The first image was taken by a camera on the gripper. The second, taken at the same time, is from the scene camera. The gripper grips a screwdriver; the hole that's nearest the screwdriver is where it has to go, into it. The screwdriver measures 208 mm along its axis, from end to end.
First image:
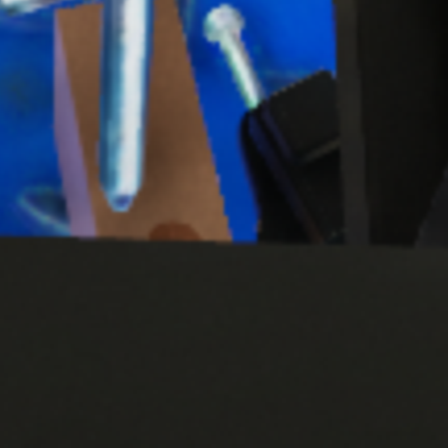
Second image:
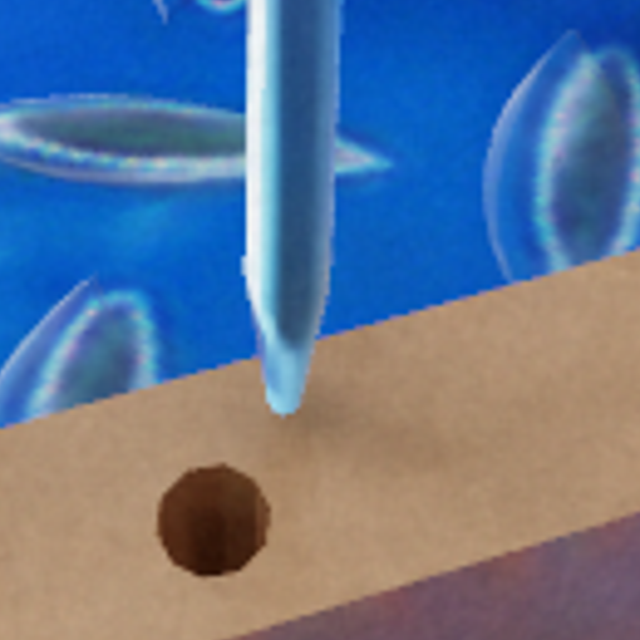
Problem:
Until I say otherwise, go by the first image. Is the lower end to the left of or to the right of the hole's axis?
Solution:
Left

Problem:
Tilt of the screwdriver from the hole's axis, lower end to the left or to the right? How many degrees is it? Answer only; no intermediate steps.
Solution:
0°

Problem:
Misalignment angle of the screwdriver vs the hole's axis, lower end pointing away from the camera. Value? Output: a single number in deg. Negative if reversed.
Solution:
0

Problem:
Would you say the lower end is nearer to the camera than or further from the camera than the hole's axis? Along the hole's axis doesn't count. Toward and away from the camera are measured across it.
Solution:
Further

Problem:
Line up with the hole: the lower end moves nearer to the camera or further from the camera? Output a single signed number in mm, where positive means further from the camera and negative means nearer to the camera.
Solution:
-4.0
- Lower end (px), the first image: [119, 204]
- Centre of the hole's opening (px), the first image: [175, 243]
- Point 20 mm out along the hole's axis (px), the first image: [185, 180]
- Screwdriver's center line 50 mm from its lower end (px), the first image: [132, 22]
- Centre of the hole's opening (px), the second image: [213, 520]
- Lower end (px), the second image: [285, 398]
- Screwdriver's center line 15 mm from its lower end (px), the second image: [284, 172]
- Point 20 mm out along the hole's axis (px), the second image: [205, 213]
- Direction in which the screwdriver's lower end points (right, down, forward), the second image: [-0.04, 0.69, 0.73]
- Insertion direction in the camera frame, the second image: [-0.04, 0.68, 0.73]
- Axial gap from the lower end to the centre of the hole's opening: 0.1 mm
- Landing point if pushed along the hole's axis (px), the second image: [285, 400]
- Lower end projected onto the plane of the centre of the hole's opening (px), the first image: [119, 205]
